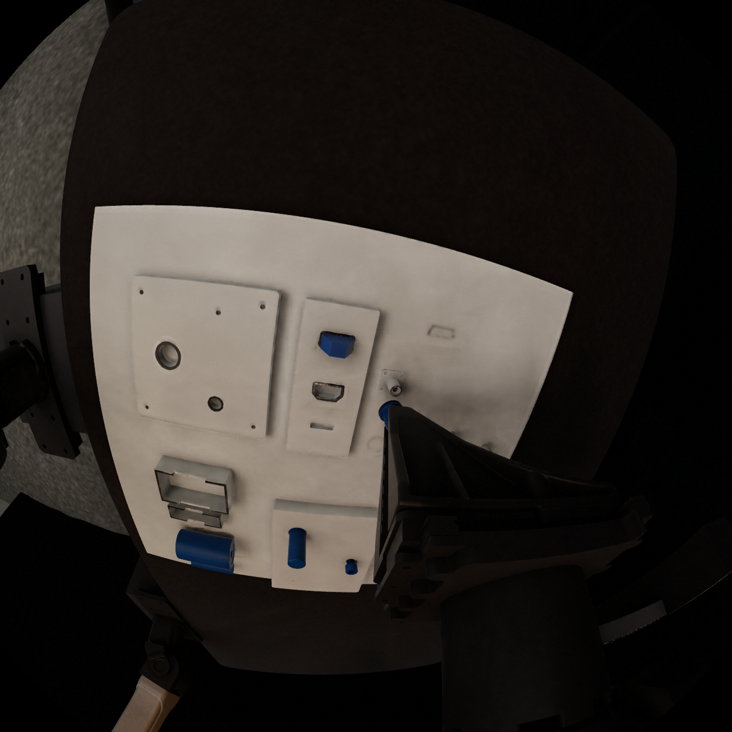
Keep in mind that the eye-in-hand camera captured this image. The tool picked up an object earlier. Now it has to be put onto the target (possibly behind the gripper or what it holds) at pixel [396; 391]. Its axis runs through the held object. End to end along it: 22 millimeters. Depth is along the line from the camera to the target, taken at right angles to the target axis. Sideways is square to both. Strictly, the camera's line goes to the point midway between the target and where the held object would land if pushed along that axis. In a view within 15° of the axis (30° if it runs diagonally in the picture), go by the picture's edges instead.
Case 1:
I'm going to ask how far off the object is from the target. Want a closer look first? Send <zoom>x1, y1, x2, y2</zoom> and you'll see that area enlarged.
<zoom>350, 350, 450, 450</zoom>
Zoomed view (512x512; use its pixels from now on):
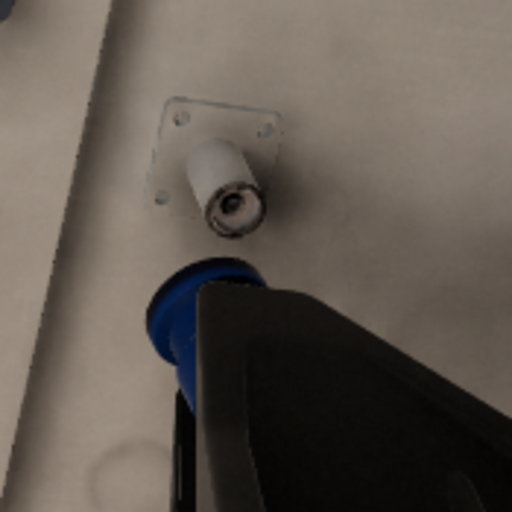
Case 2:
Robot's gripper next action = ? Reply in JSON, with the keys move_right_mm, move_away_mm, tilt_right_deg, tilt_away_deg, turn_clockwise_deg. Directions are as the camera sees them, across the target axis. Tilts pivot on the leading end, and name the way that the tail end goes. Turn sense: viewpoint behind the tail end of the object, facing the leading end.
{"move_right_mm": 8.0, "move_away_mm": 9.9, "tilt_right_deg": -5, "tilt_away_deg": -15, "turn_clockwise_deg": 0}
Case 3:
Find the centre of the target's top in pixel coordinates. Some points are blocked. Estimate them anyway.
[236, 212]
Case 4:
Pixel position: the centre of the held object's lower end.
[204, 304]
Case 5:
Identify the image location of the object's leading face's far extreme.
[220, 343]
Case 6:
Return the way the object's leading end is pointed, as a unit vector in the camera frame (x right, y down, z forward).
[-0.30, -0.54, 0.79]
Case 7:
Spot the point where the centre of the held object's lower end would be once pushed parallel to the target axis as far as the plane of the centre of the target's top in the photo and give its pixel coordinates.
[155, 175]
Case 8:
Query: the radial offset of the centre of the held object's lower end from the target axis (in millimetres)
13 mm
